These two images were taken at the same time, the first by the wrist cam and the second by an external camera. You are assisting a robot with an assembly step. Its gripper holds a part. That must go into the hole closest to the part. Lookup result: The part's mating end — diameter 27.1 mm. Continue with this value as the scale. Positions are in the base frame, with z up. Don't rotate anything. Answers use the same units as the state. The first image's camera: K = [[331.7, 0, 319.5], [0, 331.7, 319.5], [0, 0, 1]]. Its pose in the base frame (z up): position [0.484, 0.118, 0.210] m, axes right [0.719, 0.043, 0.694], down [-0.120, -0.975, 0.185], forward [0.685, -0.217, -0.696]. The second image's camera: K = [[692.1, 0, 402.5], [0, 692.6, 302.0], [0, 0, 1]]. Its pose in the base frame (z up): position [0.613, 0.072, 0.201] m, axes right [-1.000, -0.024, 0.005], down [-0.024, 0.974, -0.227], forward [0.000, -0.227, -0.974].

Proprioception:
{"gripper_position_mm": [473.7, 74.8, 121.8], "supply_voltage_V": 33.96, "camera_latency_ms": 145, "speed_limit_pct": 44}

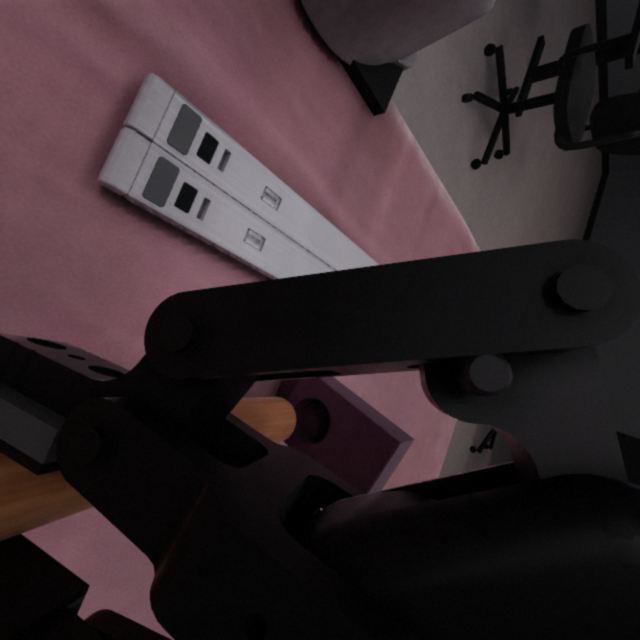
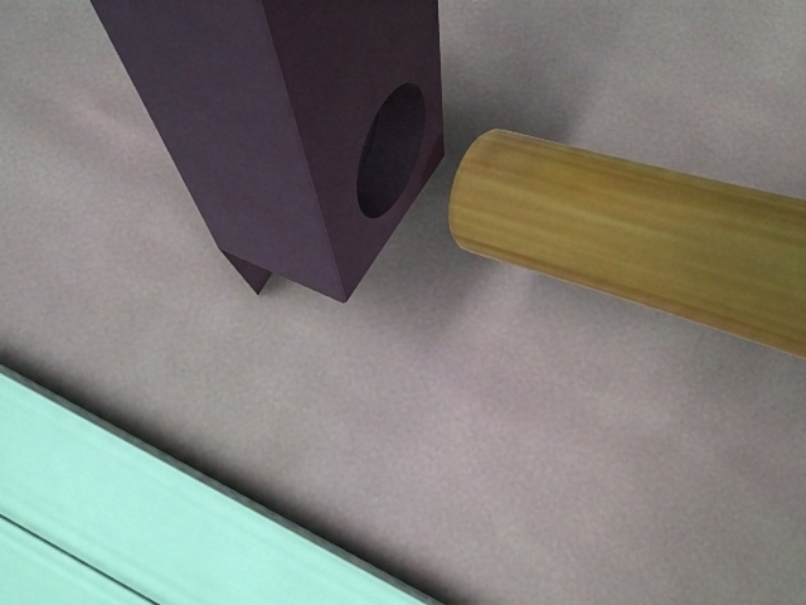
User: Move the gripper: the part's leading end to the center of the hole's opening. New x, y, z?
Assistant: [492.5, 71.4, 132.0]
